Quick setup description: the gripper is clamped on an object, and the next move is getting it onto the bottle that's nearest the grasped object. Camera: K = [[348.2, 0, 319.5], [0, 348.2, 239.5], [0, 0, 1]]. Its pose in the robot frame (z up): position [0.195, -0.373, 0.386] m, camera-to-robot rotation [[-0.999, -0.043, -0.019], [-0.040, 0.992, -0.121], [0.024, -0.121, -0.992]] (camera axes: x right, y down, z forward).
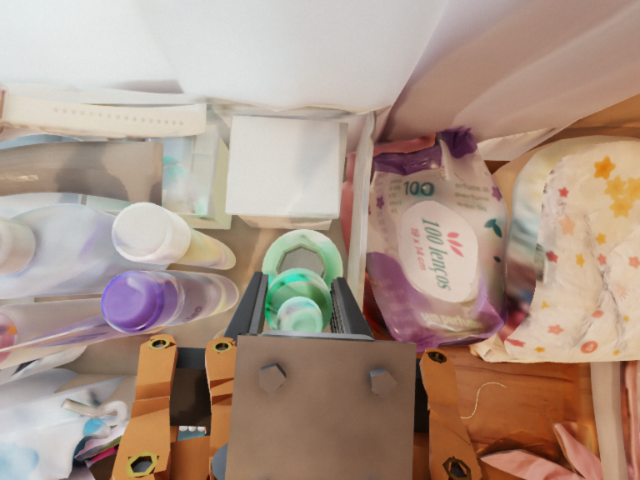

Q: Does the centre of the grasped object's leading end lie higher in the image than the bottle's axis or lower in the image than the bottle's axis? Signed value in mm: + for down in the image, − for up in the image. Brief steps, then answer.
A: Leading end at (298, 299), bottle at (301, 268)
Gap along the axis ≈ 6.8 mm
Pushed straight on, it lands at (298, 298)
Its miss has a component of 30.3 px down in the image
Scale that way ≈ 1.82 px/mm
Offset = 30.3 / 1.82 = 16.6 mm
So: 16.6
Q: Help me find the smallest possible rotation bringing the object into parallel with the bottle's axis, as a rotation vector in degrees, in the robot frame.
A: [13, 4, 0]
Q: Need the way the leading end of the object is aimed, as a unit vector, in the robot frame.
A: [0.06, -0.22, -0.97]
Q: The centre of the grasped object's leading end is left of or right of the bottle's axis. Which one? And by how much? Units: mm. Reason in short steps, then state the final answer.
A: Leading end at (298, 299), bottle at (301, 268)
Gap along the axis ≈ 6.8 mm
Pushed straight on, it lands at (298, 298)
Its miss has a component of 2.5 px left
Scale that way ≈ 1.81 px/mm
Offset = 2.5 / 1.81 = 1.4 mm
So: 1.4 mm left
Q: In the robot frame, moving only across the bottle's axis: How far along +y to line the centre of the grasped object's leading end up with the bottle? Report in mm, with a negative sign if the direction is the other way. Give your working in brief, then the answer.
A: Move right ≈ 1.4 mm, along [-1.00, -0.04, 0.00]
Move down in the image ≈ -16.6 mm, along [-0.04, 1.00, 0.00]
y: 1.4 × -0.04 + -16.6 × 1.0 = -16.7 mm
So: -16.7
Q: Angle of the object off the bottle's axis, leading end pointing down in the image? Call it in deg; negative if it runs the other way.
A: -13
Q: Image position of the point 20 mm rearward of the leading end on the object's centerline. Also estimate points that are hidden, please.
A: (298, 310)
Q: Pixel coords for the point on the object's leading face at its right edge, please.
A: (329, 298)
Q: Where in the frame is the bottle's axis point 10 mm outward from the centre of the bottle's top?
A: (300, 267)
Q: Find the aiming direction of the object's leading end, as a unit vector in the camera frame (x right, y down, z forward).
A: [-0.08, -0.10, 0.99]
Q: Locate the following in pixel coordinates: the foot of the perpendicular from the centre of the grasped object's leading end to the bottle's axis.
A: (300, 267)
